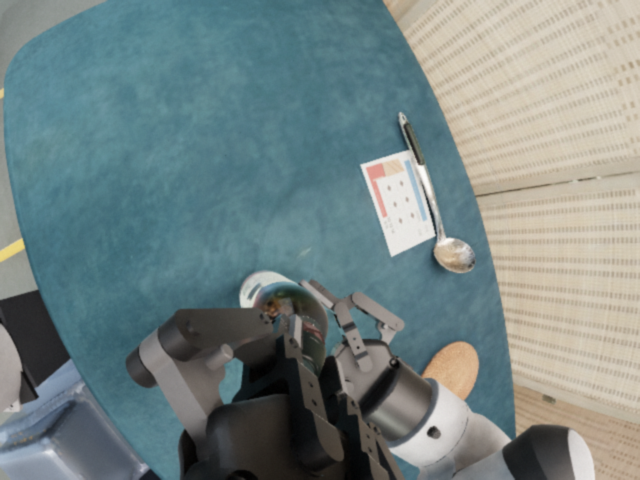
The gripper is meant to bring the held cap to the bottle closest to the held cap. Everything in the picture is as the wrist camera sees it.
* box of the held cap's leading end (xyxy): [279, 329, 326, 366]
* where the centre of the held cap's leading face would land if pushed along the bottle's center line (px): (295,340)

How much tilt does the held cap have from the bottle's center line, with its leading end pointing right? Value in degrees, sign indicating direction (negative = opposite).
+31

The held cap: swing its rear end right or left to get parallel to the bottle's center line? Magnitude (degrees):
31° right

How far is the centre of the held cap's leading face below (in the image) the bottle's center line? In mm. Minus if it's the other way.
-4.4

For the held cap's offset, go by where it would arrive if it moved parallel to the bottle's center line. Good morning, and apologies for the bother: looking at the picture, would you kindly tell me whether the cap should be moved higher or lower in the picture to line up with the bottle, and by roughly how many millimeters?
Lower, by 4.4 mm
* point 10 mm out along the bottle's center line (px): (312,350)
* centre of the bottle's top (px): (307,345)
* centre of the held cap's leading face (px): (302,348)

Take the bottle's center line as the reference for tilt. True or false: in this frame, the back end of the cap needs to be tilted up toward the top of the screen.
True

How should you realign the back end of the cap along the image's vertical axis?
Tilt it up
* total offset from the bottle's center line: 9.3 mm
